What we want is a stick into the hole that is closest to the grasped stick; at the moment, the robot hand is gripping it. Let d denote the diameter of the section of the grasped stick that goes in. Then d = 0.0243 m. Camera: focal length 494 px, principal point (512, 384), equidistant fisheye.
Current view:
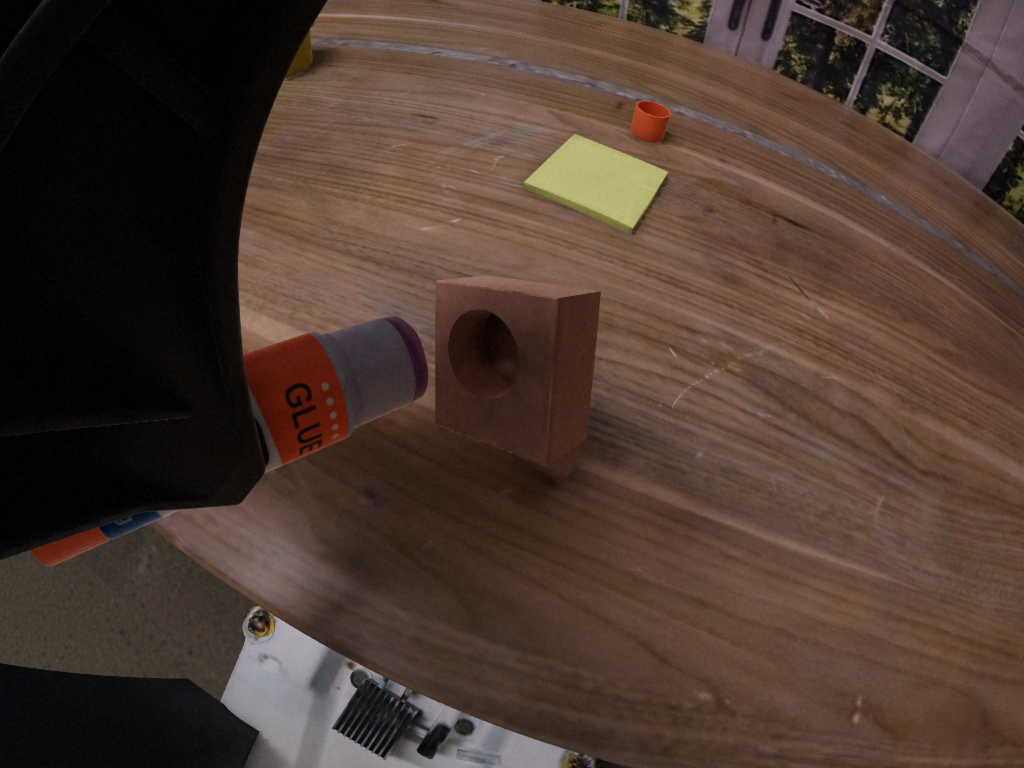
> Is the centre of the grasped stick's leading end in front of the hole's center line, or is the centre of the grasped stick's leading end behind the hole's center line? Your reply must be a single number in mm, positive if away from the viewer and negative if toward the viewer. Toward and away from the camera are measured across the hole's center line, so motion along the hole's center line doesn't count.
+3.7
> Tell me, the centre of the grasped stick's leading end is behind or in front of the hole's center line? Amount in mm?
3.7 mm behind
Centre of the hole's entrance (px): (481, 354)
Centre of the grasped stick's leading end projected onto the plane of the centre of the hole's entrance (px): (468, 340)
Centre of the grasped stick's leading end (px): (408, 355)
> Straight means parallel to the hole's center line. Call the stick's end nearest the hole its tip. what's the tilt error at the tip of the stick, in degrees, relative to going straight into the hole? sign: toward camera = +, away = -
+12°
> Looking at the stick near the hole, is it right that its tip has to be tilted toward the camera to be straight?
No
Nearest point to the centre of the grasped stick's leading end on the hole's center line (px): (421, 371)
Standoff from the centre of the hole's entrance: 24.4 mm
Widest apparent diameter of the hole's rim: 91 px
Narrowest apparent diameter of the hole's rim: 68 px
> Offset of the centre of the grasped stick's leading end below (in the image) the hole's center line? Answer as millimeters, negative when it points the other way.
-5.2
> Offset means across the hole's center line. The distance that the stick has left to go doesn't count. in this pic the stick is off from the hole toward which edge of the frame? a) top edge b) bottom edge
a
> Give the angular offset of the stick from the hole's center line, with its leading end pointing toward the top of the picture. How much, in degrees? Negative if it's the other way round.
+4
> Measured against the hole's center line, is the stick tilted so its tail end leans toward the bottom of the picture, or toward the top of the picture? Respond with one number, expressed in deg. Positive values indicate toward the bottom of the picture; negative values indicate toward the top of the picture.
+4
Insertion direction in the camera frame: [0.60, -0.23, 0.77]
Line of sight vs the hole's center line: 42 degrees
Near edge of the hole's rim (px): (516, 345)
